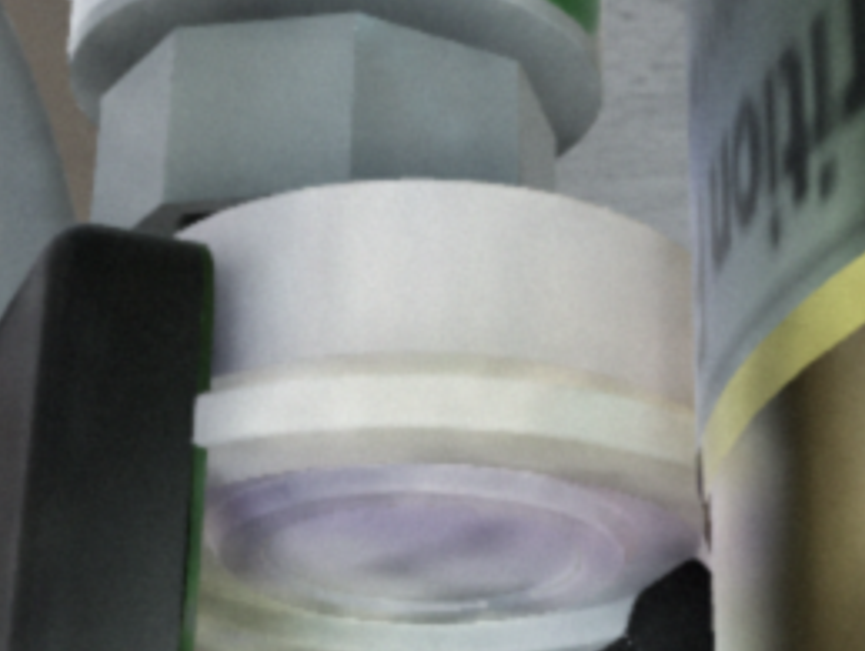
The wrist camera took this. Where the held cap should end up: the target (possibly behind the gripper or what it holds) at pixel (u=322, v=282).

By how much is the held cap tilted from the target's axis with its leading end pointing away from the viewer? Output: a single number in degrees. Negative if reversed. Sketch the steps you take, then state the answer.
If it were straight, the held cap would be seen about 69° from end-on
It's seen about 65° from end-on
Its rear end leans 69 - 65 = 4° toward the viewer, so its leading end points away from the viewer
Final answer: 4
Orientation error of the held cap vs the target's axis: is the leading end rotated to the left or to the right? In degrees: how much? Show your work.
Leading end at x=421, y=313
10 mm back along its center line: x=421, y=509
If it were straight, that would be at x=416, y=514
The difference has a component of 4.7 px to the right
At about 21.58 px/mm, that's 4.7 / 21.58 = 0.2 mm
Its rear end leans asin(0.2 / 10) = 1° that way, so its leading end points to the left
Final answer: 1° left
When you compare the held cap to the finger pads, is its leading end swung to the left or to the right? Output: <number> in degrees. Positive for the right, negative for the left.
0
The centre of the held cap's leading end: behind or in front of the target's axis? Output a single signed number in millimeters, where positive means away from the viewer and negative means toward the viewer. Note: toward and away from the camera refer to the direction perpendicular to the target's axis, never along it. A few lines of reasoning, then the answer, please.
Leading end at x=421, y=313, target at x=322, y=282
Gap along the axis ≈ 2.9 mm
Pushed straight on, it lands at x=423, y=258
Its miss has a component of 28.4 px toward the viewer
Scale that way ≈ 7.5 px/mm
Offset = 28.4 / 7.5 = 3.8 mm
Final answer: -3.8
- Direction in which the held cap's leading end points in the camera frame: [0.02, -0.87, 0.50]
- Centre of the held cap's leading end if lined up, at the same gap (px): x=320, y=336
